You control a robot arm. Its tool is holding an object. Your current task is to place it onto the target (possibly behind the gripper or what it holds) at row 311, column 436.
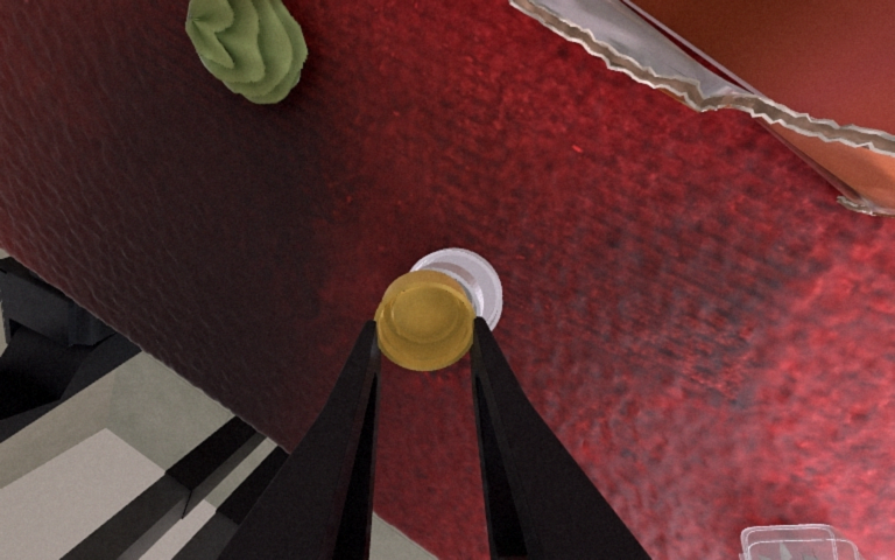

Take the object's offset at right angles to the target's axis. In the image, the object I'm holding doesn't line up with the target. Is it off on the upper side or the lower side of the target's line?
upper

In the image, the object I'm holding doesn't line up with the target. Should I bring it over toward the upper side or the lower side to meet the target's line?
lower

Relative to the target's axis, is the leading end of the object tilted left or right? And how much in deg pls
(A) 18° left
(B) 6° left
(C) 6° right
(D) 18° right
A

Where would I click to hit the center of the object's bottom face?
(425, 309)

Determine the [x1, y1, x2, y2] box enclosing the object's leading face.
[381, 268, 468, 345]

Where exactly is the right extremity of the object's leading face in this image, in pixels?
(468, 306)

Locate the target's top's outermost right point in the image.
(481, 315)

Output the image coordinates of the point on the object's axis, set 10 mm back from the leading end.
(425, 324)

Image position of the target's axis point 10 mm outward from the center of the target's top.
(428, 321)

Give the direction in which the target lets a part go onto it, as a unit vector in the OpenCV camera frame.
[0.25, -0.29, 0.93]

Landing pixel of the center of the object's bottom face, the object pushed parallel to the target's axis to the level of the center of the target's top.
(436, 295)

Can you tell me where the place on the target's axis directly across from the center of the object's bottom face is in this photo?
(425, 325)
